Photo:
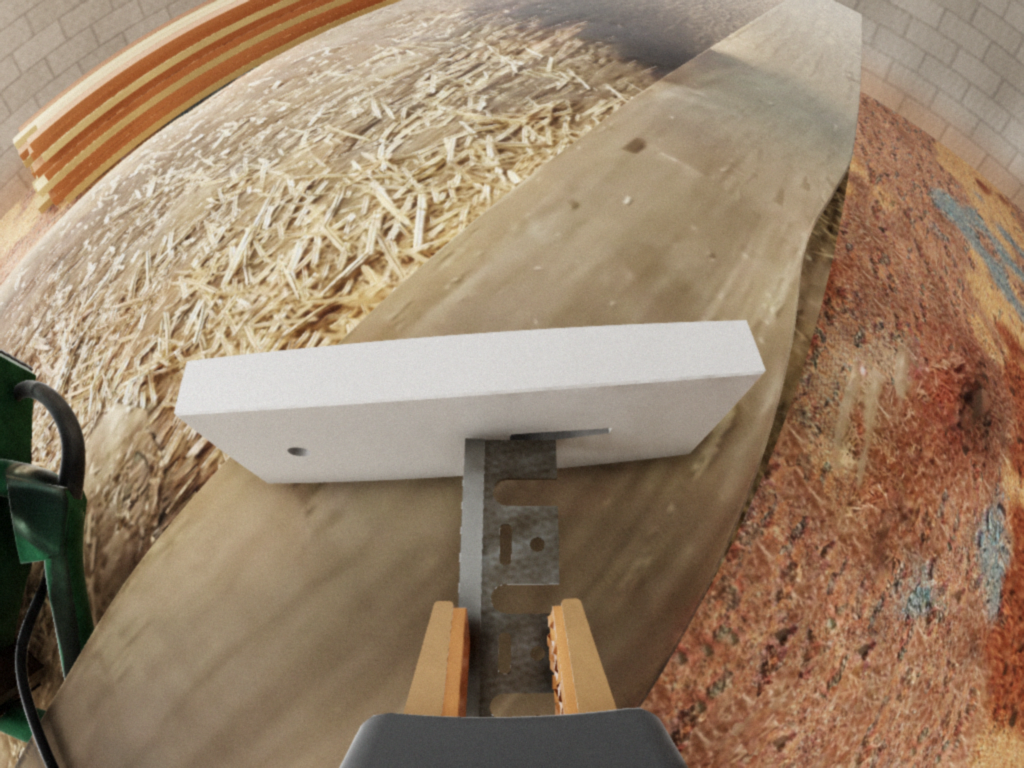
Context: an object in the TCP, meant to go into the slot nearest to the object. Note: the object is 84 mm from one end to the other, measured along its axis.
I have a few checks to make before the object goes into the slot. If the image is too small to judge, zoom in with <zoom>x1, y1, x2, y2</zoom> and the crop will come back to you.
<zoom>300, 358, 710, 768</zoom>
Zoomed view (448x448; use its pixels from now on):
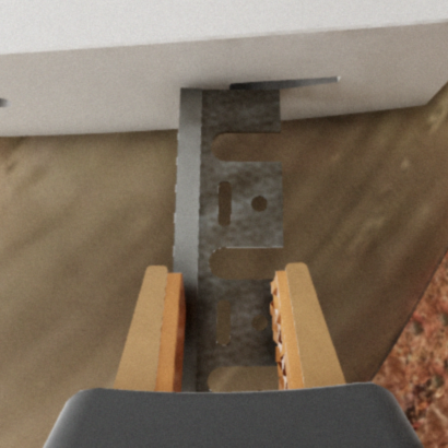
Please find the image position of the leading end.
[229, 90]
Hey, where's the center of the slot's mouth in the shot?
[284, 84]
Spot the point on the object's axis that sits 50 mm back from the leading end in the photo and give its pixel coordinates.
[227, 297]
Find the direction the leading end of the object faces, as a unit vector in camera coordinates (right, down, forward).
[0.01, -0.88, 0.48]
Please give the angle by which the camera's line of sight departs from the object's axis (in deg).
68 deg
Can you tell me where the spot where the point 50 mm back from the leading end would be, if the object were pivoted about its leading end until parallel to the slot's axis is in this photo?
[248, 296]
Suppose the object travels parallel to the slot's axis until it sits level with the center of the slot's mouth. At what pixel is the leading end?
[228, 80]
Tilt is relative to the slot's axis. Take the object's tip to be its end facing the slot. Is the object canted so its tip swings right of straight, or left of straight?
Right
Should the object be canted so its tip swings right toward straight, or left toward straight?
Left
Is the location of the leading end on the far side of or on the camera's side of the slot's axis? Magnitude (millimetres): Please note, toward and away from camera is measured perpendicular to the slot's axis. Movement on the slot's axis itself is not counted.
Camera's side, 7 mm
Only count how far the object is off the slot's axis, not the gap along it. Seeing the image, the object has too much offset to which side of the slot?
The left
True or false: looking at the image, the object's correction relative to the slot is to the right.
True
